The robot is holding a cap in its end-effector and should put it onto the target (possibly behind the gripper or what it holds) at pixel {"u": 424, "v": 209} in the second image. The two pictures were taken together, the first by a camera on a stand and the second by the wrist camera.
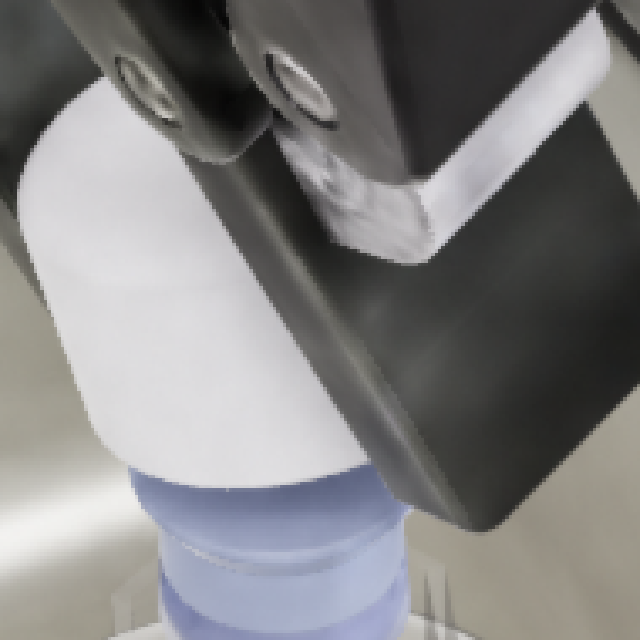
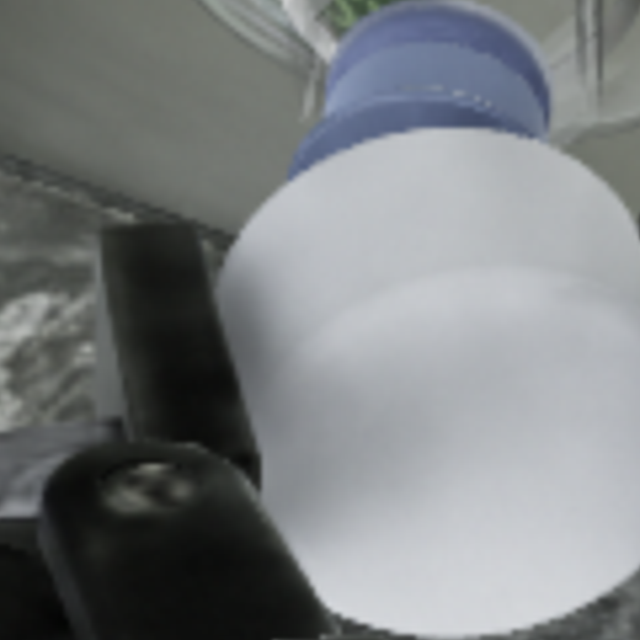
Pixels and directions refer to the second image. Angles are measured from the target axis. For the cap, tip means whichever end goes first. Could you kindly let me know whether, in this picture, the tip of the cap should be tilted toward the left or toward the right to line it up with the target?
The tip should be tilted toward the right.

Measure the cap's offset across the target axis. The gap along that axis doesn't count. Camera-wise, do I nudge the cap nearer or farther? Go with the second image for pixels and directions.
nearer

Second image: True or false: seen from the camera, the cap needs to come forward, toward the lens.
True

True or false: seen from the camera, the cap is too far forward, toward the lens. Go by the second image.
False

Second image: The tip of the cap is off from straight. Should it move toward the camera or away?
toward

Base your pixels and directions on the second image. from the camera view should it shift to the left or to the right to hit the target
to the left
